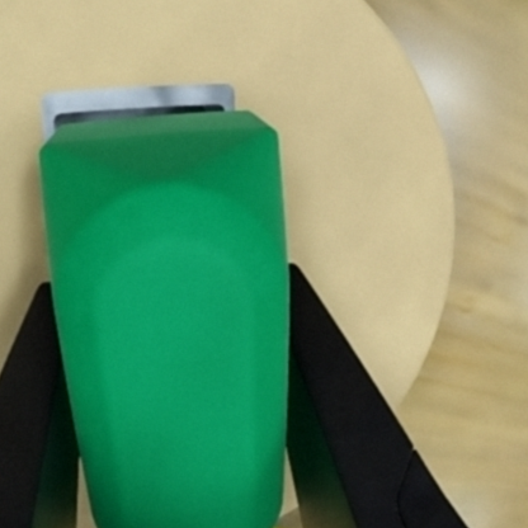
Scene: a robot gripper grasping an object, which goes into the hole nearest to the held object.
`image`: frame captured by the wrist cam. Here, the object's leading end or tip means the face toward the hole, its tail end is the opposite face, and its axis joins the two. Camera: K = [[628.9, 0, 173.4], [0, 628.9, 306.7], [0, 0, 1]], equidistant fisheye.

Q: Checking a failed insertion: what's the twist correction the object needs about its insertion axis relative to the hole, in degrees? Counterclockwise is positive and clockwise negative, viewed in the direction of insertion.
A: -2°

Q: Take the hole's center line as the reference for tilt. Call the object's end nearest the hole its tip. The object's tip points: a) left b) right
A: b

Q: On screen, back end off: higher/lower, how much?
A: Lower, 7°

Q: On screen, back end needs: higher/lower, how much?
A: Higher, 7°

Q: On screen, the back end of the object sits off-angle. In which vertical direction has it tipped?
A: Down
